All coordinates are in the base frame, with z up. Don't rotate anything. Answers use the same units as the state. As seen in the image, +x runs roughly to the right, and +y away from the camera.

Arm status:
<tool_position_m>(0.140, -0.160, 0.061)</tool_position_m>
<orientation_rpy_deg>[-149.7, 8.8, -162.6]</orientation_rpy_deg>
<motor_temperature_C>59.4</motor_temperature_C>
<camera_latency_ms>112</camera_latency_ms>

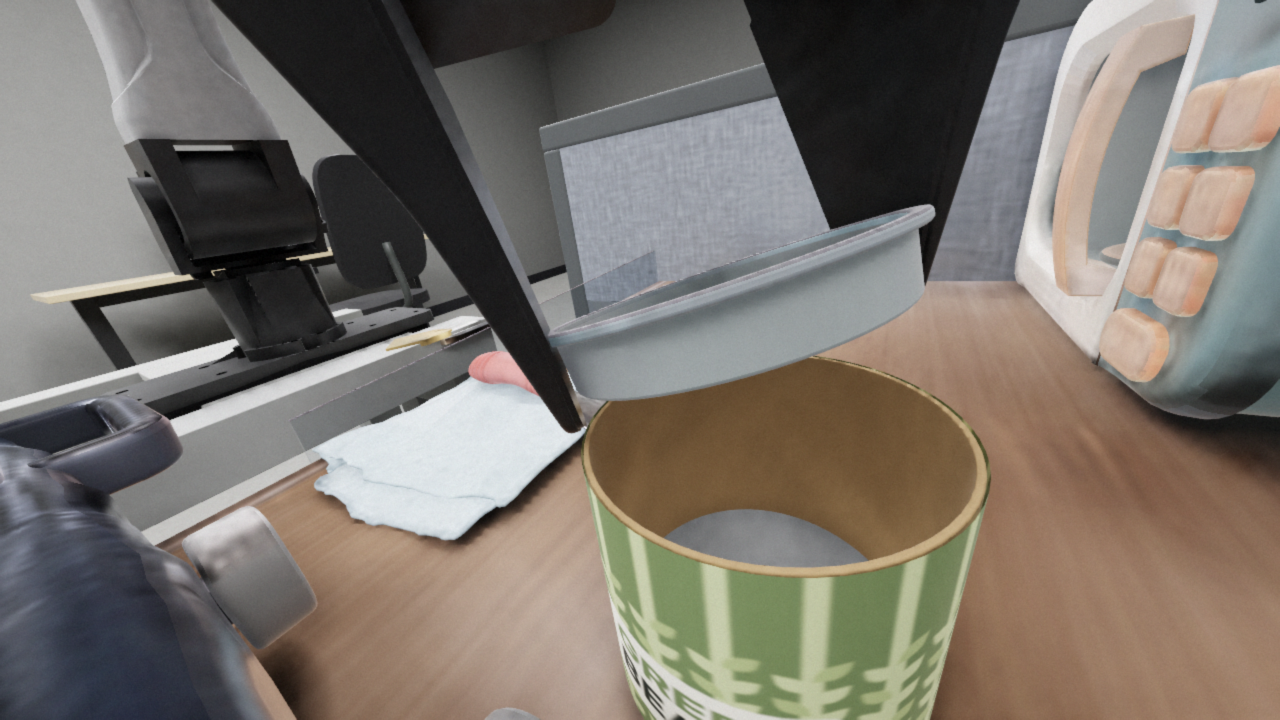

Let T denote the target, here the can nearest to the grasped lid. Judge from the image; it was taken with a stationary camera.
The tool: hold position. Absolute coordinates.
(0.140, -0.160, 0.061)
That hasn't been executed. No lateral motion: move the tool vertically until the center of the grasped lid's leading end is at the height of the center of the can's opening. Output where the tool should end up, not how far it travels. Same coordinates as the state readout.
(0.140, -0.160, 0.047)
